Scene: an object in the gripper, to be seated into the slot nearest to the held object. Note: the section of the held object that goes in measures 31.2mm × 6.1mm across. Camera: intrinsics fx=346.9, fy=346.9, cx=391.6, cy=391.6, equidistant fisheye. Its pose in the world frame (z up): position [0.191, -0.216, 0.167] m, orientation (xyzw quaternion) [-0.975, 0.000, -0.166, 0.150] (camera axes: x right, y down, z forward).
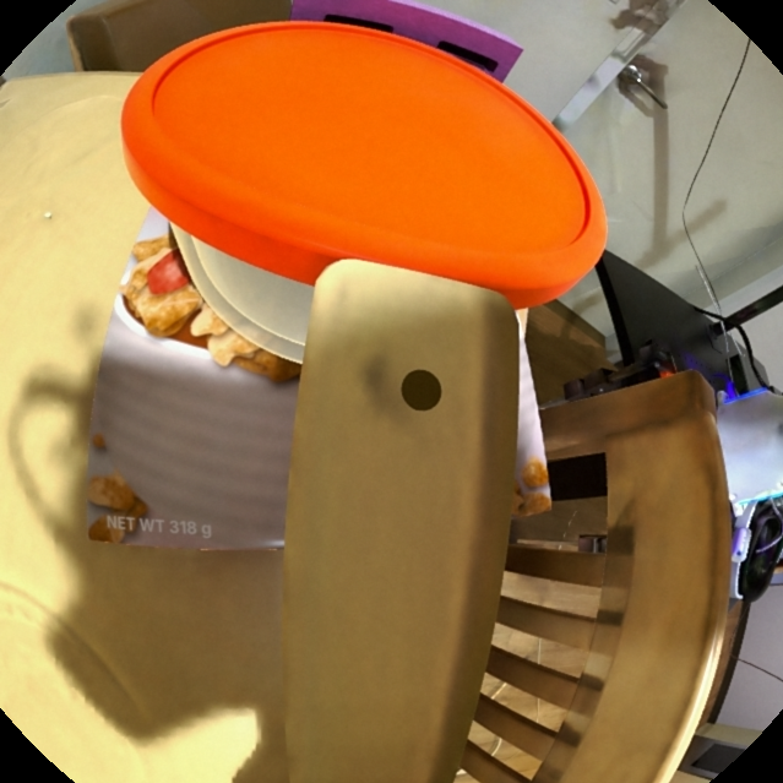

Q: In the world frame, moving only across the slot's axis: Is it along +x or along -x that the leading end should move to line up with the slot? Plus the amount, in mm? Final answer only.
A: -x, 12.5 mm
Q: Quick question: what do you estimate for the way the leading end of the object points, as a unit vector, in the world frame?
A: [0.11, 0.99, 0.09]
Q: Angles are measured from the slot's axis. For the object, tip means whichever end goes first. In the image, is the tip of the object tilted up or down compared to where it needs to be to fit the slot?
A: up
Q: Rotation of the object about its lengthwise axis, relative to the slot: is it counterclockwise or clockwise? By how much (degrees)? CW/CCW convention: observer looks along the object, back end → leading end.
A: Counterclockwise, 4°
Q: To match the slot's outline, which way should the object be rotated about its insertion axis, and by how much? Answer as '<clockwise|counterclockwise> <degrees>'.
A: clockwise 4
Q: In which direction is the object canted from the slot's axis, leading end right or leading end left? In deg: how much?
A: Right, 8°
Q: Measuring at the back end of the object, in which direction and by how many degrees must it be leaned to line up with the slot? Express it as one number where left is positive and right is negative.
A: -8°
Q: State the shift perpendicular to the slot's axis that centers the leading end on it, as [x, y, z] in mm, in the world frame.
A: [-12.5, 0.0, -4.0]
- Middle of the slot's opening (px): (358,26)
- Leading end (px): (423,283)
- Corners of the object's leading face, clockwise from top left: (328,254), (516,297), (498,311), (325,275)
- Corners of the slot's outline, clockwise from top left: (325,13), (394,26), (389,41), (321,28)
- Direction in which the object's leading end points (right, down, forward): [0.09, -0.97, 0.25]
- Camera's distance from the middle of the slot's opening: 20.3 cm
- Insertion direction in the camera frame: [-0.05, -0.95, 0.29]
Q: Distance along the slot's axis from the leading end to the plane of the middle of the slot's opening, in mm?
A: Can't tell exactly from nearly end-on: roughly 165 to 186 mm. A side view would help.
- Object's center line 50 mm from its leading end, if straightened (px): (447,639)
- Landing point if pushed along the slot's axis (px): (385,25)
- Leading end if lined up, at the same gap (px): (336,286)
